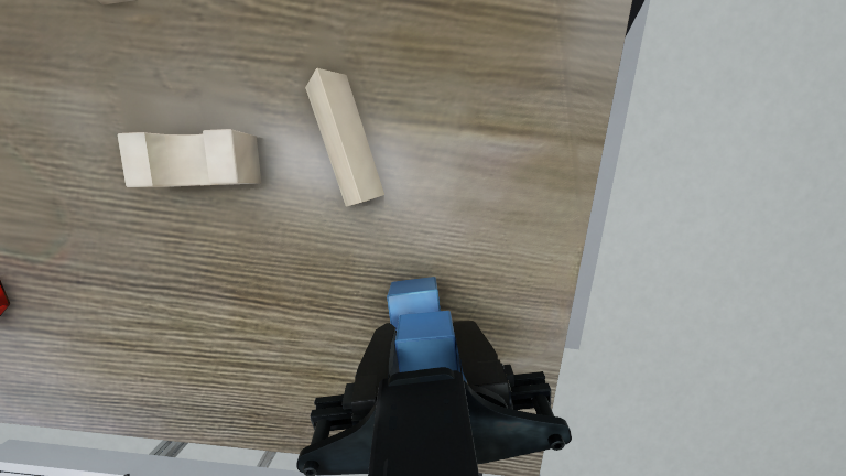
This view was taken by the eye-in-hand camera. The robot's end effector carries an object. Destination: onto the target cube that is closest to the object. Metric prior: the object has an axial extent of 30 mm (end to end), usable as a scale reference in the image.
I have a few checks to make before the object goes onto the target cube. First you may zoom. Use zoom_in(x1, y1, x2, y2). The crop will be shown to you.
zoom_in(350, 270, 500, 420)
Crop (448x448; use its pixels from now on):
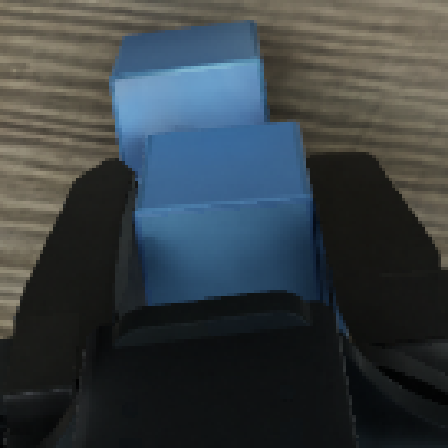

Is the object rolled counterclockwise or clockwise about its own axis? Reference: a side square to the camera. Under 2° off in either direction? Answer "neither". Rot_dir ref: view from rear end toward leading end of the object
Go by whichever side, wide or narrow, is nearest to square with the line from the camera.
counterclockwise

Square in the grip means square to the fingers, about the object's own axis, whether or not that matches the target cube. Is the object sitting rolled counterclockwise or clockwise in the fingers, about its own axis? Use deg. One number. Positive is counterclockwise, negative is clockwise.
-1

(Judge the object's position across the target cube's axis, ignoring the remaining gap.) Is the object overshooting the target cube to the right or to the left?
right

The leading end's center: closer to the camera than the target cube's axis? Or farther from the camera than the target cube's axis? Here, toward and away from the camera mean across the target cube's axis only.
farther

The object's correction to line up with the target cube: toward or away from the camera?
Toward

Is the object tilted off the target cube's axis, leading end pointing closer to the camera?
yes

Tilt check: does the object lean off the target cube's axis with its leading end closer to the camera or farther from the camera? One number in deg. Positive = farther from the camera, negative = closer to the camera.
-4
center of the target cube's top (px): (194, 142)
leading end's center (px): (229, 193)
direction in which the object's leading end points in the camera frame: [0.00, -0.22, 0.98]
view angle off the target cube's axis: 22°
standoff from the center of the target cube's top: 0.0031 m
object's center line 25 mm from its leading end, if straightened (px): (231, 257)
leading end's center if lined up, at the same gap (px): (194, 148)
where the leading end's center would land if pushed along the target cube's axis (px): (229, 186)
